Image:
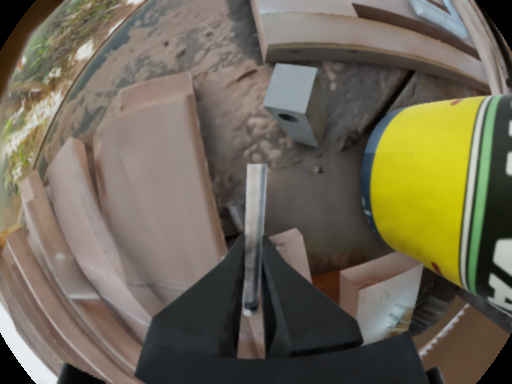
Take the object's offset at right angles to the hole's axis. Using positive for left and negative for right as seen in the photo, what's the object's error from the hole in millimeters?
+8.8 mm

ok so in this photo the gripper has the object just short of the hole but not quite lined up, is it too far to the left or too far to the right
too far to the left

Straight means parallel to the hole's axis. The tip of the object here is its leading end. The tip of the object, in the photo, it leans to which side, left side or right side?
left
